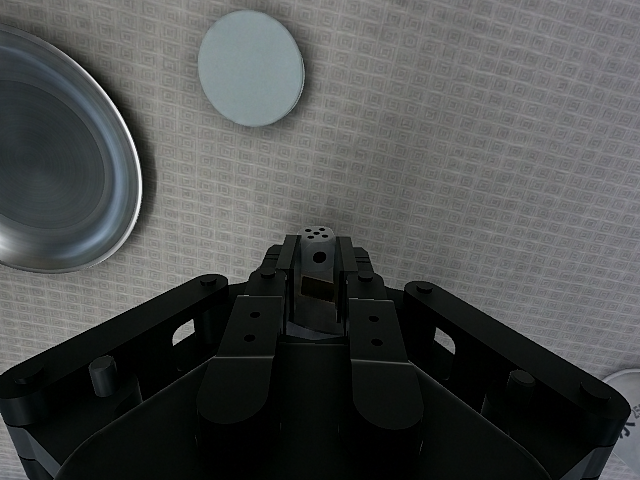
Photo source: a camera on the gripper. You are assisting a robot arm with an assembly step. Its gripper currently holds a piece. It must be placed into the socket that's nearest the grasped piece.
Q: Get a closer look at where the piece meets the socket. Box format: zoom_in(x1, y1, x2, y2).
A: zoom_in(260, 210, 360, 310)
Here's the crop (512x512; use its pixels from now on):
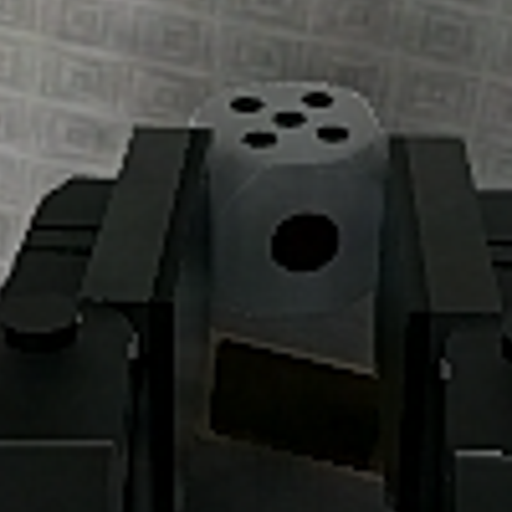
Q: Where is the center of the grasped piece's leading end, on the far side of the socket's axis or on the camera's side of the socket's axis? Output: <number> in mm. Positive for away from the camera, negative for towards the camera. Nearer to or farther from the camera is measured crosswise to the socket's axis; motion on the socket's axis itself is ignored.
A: +1.4
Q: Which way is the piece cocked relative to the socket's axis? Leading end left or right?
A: Right
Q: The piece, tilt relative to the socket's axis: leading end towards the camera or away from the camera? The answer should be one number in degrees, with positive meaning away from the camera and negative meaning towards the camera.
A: +9
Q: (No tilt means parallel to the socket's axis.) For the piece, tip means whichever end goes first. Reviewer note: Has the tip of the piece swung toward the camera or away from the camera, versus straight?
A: The tip has swung 9° away from the camera.
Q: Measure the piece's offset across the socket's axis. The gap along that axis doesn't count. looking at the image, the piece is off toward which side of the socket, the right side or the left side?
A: the left side
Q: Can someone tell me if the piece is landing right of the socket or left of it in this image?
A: It's landing left of it.
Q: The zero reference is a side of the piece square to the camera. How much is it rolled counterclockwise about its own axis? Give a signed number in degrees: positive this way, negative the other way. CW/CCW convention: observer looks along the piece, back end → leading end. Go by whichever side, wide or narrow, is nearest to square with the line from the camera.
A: +12
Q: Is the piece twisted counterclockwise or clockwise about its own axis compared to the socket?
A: Counterclockwise
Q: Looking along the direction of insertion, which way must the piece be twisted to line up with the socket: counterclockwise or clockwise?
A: clockwise
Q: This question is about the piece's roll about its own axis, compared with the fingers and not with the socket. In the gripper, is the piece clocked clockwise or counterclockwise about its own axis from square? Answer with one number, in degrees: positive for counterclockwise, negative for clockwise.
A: +13
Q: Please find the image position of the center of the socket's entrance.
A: (307, 405)
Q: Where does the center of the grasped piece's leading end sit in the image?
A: (286, 272)
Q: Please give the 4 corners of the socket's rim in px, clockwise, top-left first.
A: (217, 336), (396, 381), (405, 480), (208, 432)
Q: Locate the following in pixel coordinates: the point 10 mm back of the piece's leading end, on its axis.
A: (288, 181)
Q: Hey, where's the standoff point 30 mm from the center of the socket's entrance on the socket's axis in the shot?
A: (399, 126)
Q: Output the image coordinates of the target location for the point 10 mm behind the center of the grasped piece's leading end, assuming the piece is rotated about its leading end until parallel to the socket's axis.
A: (315, 179)
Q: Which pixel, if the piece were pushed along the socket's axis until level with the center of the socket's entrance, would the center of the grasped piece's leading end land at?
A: (252, 380)
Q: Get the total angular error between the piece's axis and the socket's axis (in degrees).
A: 16
